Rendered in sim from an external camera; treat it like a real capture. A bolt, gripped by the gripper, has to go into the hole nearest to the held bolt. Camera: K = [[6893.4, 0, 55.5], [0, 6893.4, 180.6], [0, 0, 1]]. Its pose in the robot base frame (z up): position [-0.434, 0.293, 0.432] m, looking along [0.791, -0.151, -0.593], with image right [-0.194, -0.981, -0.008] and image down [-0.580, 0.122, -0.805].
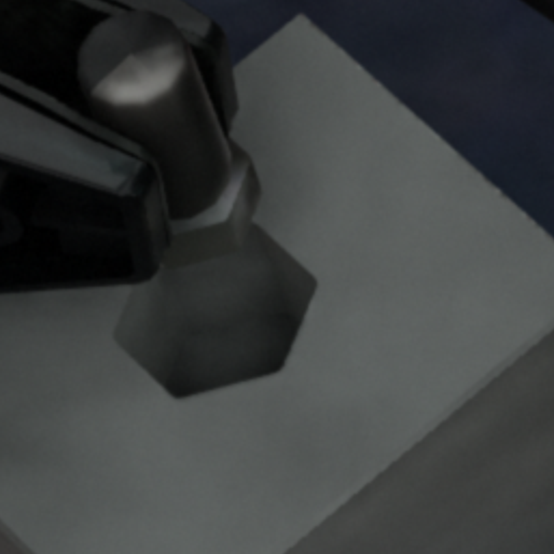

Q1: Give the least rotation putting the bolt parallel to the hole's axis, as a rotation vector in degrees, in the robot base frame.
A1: [1, 1, 0]

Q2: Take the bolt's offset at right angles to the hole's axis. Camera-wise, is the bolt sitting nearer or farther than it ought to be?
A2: nearer

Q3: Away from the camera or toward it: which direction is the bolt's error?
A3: Toward the camera.

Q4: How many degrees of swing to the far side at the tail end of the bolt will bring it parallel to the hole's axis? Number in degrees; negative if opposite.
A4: 1

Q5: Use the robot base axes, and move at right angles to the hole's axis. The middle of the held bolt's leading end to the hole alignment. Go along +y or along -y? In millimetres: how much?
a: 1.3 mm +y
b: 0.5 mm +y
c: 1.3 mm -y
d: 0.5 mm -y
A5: a

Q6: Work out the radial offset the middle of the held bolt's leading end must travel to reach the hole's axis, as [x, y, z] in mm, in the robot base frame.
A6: [0.8, 1.3, -0.1]

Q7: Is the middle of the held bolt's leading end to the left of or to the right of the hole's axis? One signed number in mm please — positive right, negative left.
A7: 1.2

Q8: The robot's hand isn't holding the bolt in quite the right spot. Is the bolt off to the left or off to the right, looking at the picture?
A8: It's off to the right.

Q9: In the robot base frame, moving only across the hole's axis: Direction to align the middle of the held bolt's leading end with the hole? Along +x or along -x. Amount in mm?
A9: 0.8 mm +x
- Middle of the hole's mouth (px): [214, 309]
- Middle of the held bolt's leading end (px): [195, 215]
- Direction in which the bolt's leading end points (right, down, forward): [0.24, 0.52, 0.82]
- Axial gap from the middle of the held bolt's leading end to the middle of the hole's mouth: 14.9 mm
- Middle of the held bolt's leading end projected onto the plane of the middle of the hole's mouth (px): [232, 312]
